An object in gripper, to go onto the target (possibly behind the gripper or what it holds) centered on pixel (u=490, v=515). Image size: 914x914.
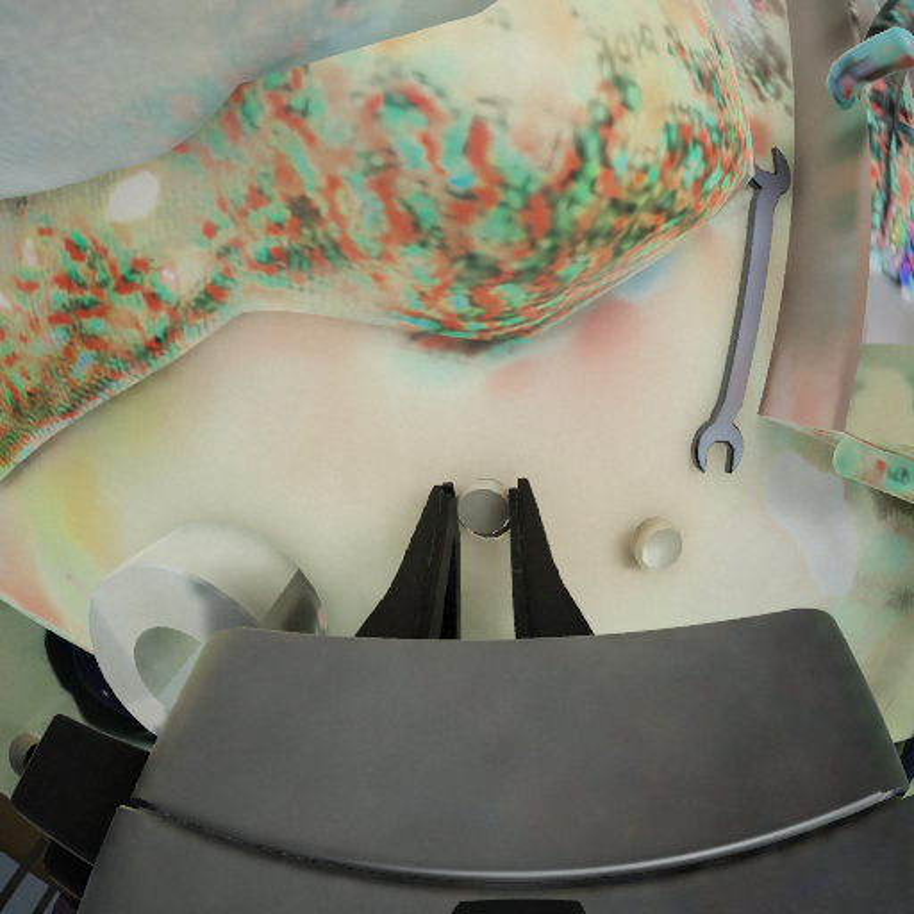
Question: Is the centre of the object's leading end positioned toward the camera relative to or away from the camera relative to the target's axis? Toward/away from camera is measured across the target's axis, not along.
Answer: Toward
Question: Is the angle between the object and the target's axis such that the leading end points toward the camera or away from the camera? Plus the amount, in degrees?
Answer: 11° toward
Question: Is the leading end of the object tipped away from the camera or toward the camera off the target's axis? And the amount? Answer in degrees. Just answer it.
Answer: 11° toward
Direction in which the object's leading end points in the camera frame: [0.09, -0.40, 0.91]
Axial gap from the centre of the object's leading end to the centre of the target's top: 4.4 mm
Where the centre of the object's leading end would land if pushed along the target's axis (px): (482, 499)
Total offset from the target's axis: 5.4 mm
